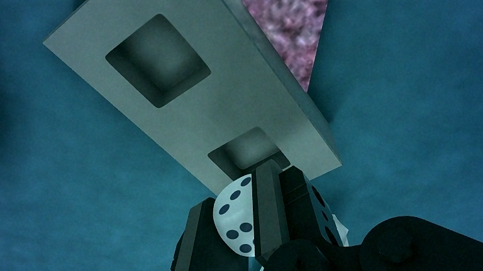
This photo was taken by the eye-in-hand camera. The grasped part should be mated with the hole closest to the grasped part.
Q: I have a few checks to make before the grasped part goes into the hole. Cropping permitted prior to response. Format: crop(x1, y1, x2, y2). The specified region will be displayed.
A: crop(130, 50, 340, 260)
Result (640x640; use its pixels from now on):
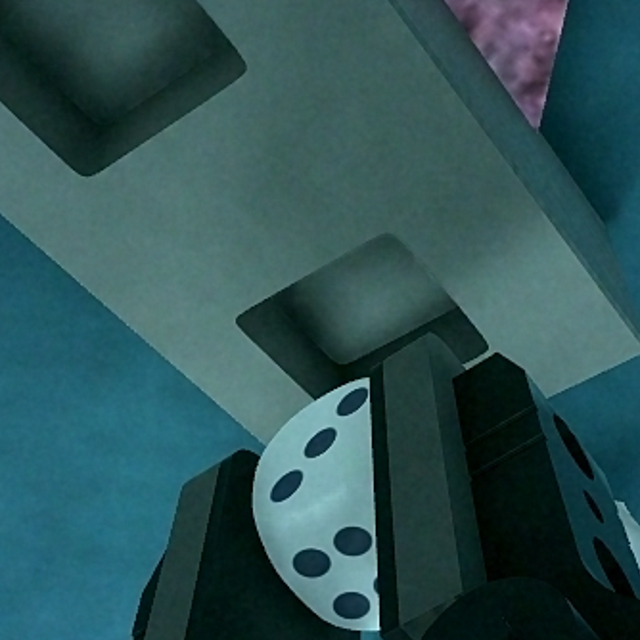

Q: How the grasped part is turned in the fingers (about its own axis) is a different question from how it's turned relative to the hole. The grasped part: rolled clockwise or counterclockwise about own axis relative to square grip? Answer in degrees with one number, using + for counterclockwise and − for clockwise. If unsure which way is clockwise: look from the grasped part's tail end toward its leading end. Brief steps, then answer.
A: Across its leading end, its midline runs from (302, 485) to (435, 407)
Square in the fingers, that would run from (303, 486) to (434, 406)
So it's rolled about 1° clockwise
=> -1

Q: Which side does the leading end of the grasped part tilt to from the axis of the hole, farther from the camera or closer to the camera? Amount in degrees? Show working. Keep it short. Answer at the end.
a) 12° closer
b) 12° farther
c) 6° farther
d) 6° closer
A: If it were straight, the grasped part would be seen about 49° from end-on
It's seen about 37° from end-on
Its tail end leans 49 - 37 = 12° closer to the camera, so its leading end points farther from the camera
=> b

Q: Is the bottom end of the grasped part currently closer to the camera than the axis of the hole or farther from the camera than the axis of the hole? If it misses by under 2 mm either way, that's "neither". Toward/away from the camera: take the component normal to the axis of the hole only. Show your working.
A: Leading end at (367, 447), hole at (364, 334)
Gap along the axis ≈ 18.4 mm
Pushed straight in, it lands at (362, 332)
Its miss has a component of 1.8 px closer to the camera
Scale that way ≈ 6.04 px/mm
Offset = 1.8 / 6.04 = 0.3 mm
=> neither
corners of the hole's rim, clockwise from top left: (229, 319), (391, 227), (495, 348), (341, 425)
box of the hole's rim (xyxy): [229, 227, 495, 425]
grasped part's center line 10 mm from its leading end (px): (371, 507)
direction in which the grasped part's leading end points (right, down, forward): [-0.01, -0.44, 0.90]
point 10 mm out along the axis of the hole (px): (367, 393)
